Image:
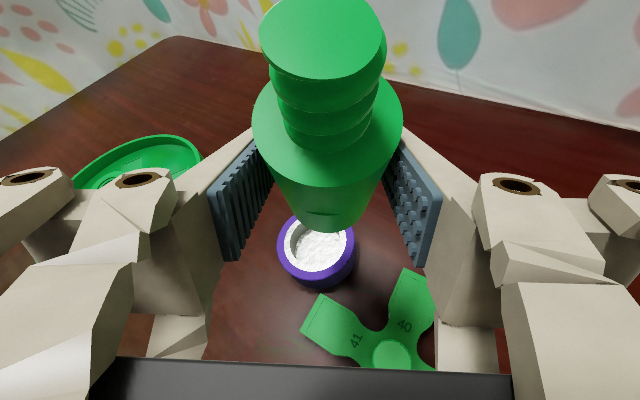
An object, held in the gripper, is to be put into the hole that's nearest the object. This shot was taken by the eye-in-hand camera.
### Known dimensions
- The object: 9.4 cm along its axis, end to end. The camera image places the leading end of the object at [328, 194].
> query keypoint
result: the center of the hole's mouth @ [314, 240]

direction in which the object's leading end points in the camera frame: [0.04, 0.30, 0.95]
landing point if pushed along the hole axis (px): [344, 254]
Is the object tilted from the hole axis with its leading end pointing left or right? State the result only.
left
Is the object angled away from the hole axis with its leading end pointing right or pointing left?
left
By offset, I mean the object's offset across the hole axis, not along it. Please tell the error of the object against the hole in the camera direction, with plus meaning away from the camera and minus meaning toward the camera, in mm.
-22 mm
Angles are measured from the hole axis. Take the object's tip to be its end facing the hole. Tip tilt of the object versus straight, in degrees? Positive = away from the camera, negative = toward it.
+18°
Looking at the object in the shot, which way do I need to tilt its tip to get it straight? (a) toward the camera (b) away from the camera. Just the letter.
a
